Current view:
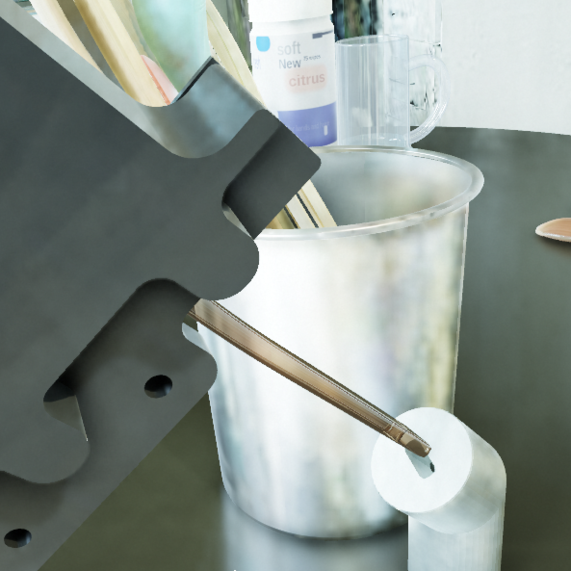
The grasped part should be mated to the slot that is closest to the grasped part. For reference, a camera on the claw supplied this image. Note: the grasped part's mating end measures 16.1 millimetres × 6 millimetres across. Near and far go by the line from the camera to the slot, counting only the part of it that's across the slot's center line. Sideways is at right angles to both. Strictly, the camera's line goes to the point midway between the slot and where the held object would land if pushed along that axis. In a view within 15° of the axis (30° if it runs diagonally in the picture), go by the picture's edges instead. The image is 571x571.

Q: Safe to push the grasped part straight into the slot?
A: No. Swing the grasped part's tail end 7 degrees to the far side, pivoting on its leading end. Turn it 17 degrees clockwise, as seen from its tail end. Move the grasped part 4.1 mm toward the bottom of the picture and 4.2 mm to the near side. Then push it straight in.
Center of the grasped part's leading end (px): (414, 442)
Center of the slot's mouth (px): (419, 458)
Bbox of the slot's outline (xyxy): [404, 439, 434, 478]
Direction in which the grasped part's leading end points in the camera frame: [0.55, 0.33, 0.77]
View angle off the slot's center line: 31 degrees
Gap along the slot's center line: 2.4 mm
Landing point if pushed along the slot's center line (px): (417, 444)
